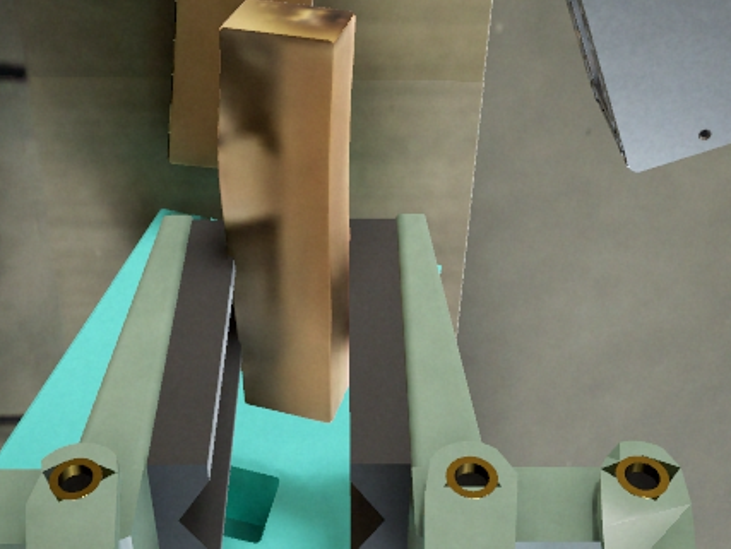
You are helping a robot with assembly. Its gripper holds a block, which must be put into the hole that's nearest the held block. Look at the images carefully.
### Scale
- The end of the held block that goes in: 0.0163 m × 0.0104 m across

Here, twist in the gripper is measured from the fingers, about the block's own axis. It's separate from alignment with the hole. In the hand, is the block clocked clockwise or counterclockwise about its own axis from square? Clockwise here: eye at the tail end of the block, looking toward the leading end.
Clockwise

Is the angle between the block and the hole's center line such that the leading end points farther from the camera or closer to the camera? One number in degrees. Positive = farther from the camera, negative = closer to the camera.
3

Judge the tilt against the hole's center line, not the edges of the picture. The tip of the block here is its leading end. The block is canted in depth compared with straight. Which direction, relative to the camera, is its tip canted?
Away from the camera

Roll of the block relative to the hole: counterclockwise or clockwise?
Clockwise

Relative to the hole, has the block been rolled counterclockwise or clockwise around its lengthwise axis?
Clockwise

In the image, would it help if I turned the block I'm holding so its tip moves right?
No

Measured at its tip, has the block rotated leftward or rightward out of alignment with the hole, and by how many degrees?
Rightward, 6°

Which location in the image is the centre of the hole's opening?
(212, 495)

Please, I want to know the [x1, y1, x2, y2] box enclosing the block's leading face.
[242, 363, 352, 429]

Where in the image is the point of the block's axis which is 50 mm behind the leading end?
(287, 150)

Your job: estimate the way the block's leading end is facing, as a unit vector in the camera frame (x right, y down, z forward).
[0.01, 0.84, 0.54]

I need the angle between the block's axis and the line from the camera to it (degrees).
44°

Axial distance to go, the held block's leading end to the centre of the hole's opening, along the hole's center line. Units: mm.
25 mm

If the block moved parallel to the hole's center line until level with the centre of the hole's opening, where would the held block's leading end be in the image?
(287, 498)

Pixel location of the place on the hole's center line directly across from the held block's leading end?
(218, 391)
